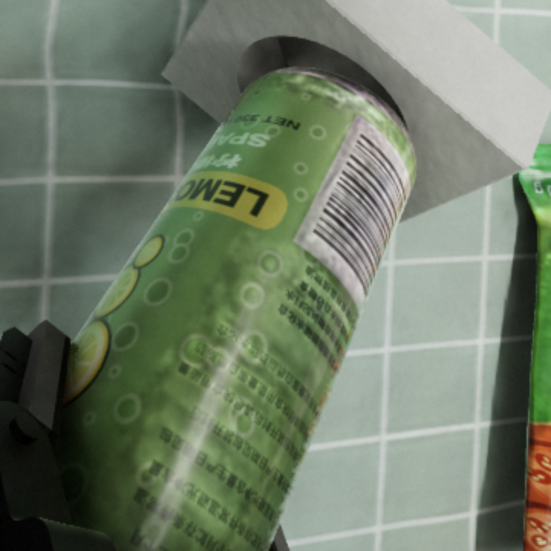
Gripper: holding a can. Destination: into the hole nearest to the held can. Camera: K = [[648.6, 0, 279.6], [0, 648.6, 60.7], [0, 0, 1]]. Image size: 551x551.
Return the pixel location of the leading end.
(331, 129)

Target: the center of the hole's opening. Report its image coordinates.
(318, 112)

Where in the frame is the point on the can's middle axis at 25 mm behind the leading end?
(296, 194)

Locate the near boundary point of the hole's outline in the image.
(352, 60)

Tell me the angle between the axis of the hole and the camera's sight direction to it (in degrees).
55

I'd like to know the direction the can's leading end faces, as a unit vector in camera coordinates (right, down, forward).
[0.43, -0.66, 0.62]

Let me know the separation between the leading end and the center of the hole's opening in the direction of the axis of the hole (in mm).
3

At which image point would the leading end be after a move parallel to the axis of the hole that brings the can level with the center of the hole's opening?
(335, 123)

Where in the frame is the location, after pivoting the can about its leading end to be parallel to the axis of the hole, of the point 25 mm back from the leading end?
(290, 191)

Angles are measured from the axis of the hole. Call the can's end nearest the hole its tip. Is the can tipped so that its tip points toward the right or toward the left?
Its tip points toward the left.

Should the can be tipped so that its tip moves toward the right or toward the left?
Its tip should move toward the right.

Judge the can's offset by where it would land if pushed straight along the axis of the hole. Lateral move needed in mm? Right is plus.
-6 mm

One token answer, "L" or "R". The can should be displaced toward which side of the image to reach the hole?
L
